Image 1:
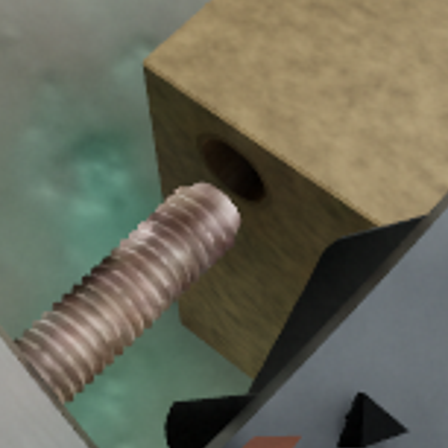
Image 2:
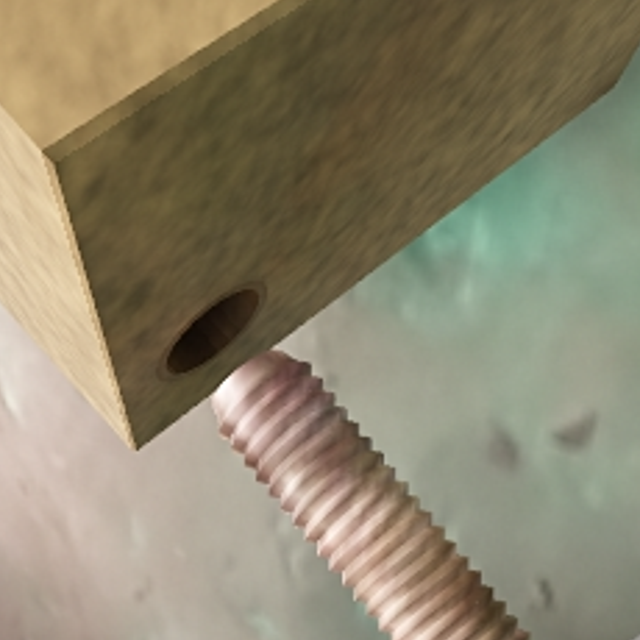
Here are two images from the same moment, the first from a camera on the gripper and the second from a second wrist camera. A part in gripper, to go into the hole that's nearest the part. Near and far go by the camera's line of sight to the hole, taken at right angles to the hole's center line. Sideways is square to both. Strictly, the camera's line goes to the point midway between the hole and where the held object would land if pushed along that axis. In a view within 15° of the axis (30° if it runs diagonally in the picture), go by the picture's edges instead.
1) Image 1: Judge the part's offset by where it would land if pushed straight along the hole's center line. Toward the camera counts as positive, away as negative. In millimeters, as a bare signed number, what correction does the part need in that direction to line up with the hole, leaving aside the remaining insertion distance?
-2.4
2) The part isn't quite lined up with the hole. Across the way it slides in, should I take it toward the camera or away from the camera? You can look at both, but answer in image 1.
away
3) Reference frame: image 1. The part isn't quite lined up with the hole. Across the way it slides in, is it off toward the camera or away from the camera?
toward
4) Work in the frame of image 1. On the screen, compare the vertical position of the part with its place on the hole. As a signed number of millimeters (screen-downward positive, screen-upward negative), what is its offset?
+2.0 mm
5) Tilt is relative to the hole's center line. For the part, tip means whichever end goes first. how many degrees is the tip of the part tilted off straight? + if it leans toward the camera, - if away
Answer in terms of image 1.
-3°
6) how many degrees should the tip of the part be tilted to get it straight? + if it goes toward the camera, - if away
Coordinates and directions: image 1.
+3°
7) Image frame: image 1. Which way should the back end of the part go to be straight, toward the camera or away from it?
Away from the camera, by 3°.
